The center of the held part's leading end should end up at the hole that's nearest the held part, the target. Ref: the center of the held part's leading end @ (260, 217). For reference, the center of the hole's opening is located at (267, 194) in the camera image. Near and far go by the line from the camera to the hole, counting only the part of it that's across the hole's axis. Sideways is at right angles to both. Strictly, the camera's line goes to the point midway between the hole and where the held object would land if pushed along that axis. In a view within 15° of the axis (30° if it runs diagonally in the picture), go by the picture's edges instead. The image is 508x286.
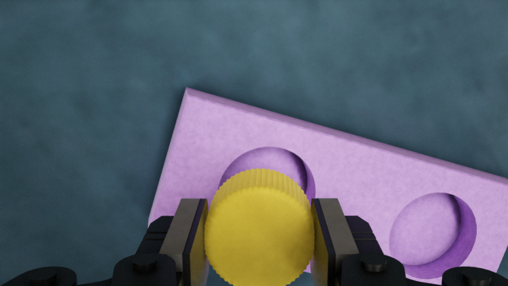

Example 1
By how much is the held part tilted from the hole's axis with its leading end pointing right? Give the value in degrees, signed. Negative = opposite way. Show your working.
Leading end at (260, 217)
10 mm back along its center line: (259, 229)
If it were straight, that would be at (266, 230)
The difference has a component of 5.5 px left
At about 3.7 px/mm, that's 5.5 / 3.7 = 1.5 mm
Its rear end leans asin(1.5 / 10) = 9° that way, so its leading end points right
So: 9
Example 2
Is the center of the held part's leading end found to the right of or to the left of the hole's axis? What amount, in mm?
4.8 mm left
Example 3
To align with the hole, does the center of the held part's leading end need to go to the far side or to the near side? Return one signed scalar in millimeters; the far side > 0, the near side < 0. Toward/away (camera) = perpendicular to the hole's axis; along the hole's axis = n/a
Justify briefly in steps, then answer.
Leading end at (260, 217), hole at (267, 194)
Gap along the axis ≈ 21.4 mm
Pushed straight in, it lands at (249, 193)
Its miss has a component of 9.2 px to the near side
Scale that way ≈ 2.89 px/mm
Offset = 9.2 / 2.89 = 3.2 mm
So: 3.2
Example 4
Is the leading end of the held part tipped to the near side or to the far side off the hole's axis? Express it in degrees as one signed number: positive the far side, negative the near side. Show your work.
Leading end at (260, 217)
10 mm back along its center line: (259, 229)
If it were straight, that would be at (266, 230)
The difference has a component of 3.6 px to the near side
At about 3.4 px/mm, that's 3.6 / 3.4 = 1.1 mm
Its rear end leans asin(1.1 / 10) = 6° that way, so its leading end points to the far side
So: 6
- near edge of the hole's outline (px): (246, 151)
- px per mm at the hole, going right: 3.1
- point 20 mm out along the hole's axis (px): (278, 217)
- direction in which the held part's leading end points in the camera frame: [0.03, -0.21, 0.98]
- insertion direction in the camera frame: [-0.15, -0.24, 0.96]
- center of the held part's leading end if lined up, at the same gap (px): (279, 219)
